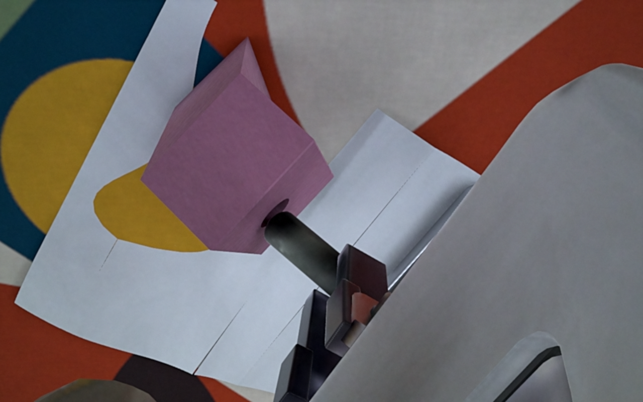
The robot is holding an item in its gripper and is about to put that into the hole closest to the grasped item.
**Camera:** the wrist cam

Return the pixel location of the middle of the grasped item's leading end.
(271, 220)
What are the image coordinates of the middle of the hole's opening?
(275, 213)
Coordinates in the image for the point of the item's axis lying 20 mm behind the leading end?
(307, 251)
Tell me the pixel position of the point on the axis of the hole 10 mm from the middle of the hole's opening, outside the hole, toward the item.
(292, 229)
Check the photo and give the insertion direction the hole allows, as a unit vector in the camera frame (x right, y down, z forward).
[-0.72, -0.67, 0.17]
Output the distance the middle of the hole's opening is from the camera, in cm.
20.9 cm
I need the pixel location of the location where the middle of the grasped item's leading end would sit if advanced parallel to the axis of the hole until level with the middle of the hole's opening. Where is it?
(269, 218)
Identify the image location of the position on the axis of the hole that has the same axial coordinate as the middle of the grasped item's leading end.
(276, 214)
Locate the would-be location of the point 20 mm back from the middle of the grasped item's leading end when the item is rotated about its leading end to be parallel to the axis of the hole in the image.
(305, 253)
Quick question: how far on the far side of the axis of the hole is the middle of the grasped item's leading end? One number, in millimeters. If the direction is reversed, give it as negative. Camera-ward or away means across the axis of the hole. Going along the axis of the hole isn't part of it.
-0.3
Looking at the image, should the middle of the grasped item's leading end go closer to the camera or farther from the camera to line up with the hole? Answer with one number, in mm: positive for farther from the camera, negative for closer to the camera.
+0.3
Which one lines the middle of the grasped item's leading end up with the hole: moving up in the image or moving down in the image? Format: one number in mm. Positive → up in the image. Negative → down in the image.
+3.3
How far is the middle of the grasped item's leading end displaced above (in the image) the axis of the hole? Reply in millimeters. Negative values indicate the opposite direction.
-3.3
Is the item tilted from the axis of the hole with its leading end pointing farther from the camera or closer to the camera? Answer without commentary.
farther
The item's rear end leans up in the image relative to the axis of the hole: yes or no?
yes
